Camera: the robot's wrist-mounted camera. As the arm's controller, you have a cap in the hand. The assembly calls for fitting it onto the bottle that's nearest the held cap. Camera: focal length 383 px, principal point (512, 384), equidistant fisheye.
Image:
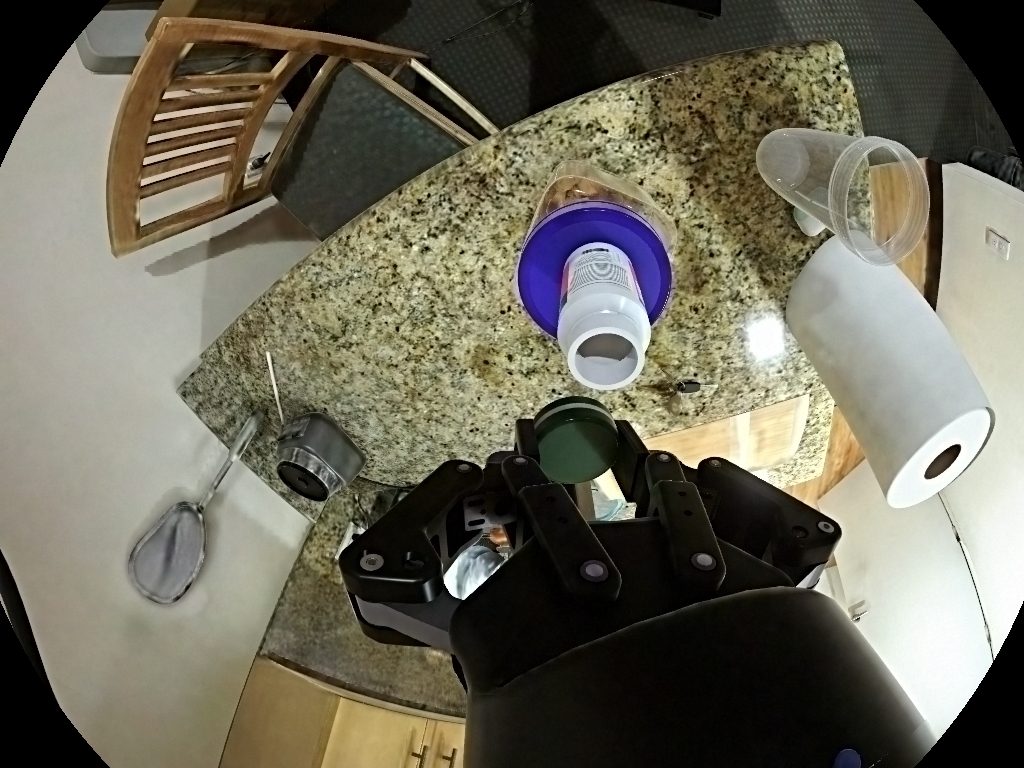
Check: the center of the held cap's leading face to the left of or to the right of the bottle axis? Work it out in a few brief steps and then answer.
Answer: Leading end at (572, 431), bottle at (606, 360)
Gap along the axis ≈ 32.7 mm
Pushed straight on, it lands at (574, 384)
Its miss has a component of 32.0 px to the left
Scale that way ≈ 2.01 px/mm
Offset = 32.0 / 2.01 = 15.9 mm
So: Left
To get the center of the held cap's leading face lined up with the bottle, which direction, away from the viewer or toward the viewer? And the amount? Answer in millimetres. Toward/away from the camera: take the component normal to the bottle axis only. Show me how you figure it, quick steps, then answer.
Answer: Leading end at (572, 431), bottle at (606, 360)
Gap along the axis ≈ 32.7 mm
Pushed straight on, it lands at (574, 384)
Its miss has a component of 24.1 px away from the viewer
Scale that way ≈ 1.59 px/mm
Offset = 24.1 / 1.59 = 15.2 mm
So: Toward, 15.2 mm
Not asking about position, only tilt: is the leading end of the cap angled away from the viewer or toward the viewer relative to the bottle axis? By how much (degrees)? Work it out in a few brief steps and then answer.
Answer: If it were straight, the cap would be seen about 47° from end-on
It's seen about 40° from end-on
Its rear end leans 47 - 40 = 7° toward the viewer, so its leading end points away from the viewer
So: Away, 7°
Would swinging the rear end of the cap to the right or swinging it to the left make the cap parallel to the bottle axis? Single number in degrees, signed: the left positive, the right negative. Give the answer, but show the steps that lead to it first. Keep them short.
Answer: Leading end at (572, 431)
10 mm back along its center line: (575, 446)
If it were straight, that would be at (571, 448)
The difference has a component of 3.9 px to the right
At about 2.33 px/mm, that's 3.9 / 2.33 = 1.7 mm
Its rear end leans asin(1.7 / 10) = 10° that way, so its leading end points to the left
So: +10
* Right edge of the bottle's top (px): (644, 360)
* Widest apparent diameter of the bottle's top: 78 px
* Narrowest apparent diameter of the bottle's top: 63 px
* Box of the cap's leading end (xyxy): [529, 396, 614, 462]
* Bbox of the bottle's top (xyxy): [567, 326, 644, 390]
